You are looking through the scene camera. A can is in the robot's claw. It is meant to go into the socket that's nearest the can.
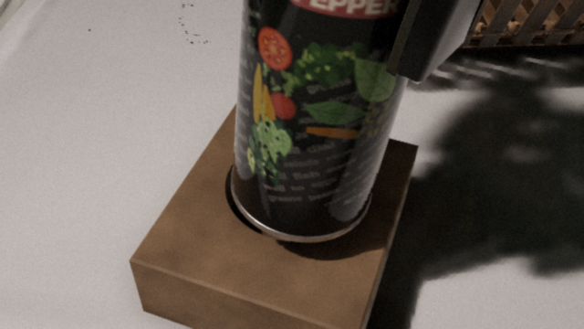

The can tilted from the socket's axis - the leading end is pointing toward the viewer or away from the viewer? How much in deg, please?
away, 1°
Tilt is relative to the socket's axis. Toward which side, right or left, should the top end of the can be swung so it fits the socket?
left
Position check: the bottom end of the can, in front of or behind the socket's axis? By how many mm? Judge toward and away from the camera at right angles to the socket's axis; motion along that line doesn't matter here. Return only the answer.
in front, 11 mm
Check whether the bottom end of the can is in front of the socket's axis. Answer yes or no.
yes
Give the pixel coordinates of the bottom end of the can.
(301, 185)
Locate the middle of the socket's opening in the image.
(296, 184)
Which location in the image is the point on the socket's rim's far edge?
(298, 136)
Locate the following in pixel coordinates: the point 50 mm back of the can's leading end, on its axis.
(327, 40)
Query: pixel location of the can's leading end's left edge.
(230, 178)
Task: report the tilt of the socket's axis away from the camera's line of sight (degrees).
43°
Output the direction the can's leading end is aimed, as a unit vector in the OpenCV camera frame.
[-0.11, 0.68, 0.72]
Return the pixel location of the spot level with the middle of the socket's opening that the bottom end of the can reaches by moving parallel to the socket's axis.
(299, 212)
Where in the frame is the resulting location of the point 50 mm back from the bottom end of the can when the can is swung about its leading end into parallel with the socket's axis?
(309, 36)
